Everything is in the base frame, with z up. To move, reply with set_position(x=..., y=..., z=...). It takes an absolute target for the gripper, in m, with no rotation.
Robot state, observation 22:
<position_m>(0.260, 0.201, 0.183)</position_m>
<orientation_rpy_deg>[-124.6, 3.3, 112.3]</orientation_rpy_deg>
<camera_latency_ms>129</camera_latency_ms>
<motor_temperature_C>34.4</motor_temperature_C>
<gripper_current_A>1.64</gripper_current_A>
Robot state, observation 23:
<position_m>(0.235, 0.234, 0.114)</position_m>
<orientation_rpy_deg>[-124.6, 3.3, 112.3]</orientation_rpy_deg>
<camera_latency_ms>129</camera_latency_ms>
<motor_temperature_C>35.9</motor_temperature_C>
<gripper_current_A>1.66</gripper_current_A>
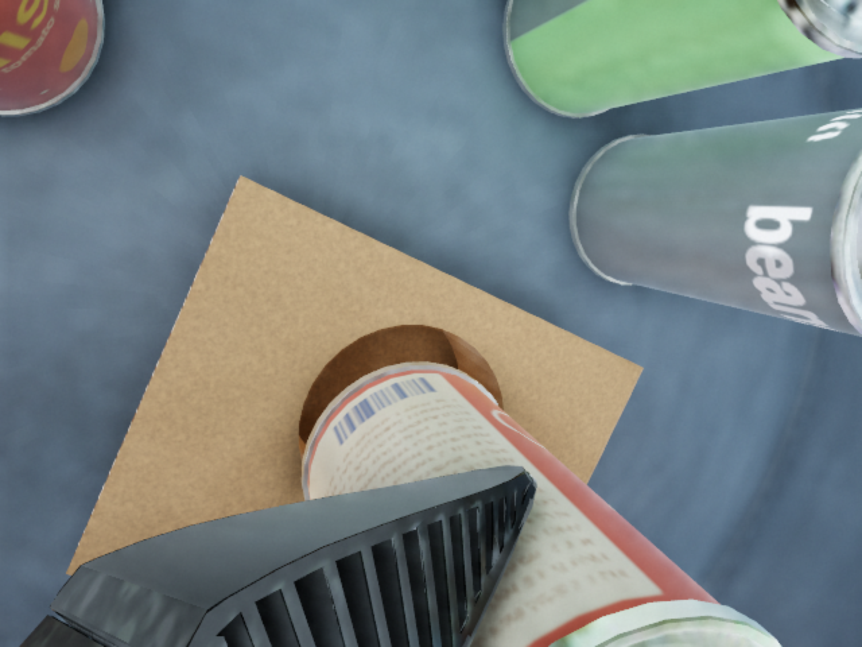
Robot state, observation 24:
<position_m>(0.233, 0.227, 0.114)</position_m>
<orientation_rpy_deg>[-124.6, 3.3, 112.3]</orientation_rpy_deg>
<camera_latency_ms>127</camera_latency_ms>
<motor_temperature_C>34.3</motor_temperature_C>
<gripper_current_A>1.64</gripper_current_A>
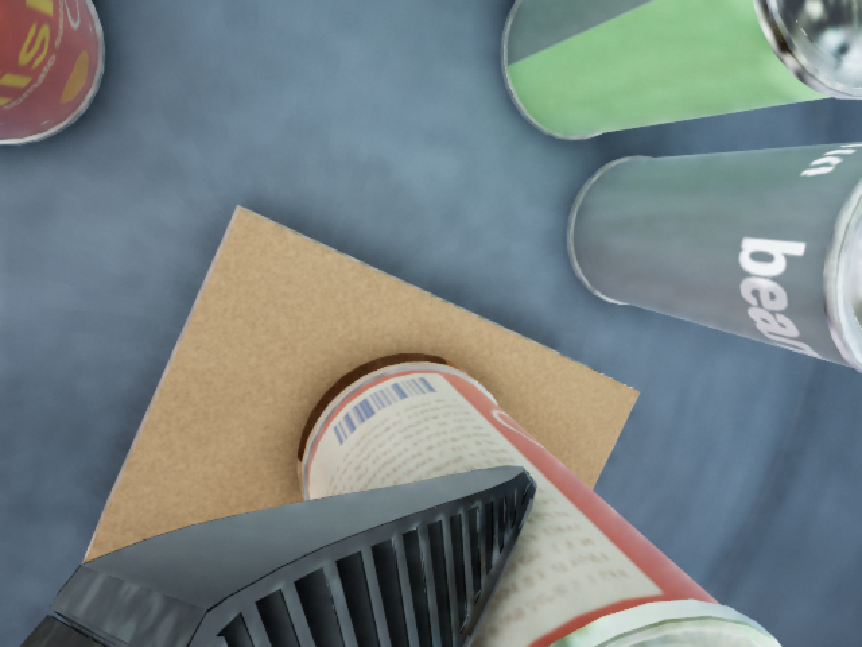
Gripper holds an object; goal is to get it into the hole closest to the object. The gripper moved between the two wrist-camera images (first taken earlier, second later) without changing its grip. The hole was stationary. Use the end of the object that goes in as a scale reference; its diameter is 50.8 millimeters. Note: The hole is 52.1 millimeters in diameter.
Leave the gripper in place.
set_position(x=0.233, y=0.227, z=0.114)

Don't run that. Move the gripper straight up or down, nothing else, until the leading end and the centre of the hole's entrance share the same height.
set_position(x=0.233, y=0.227, z=0.108)
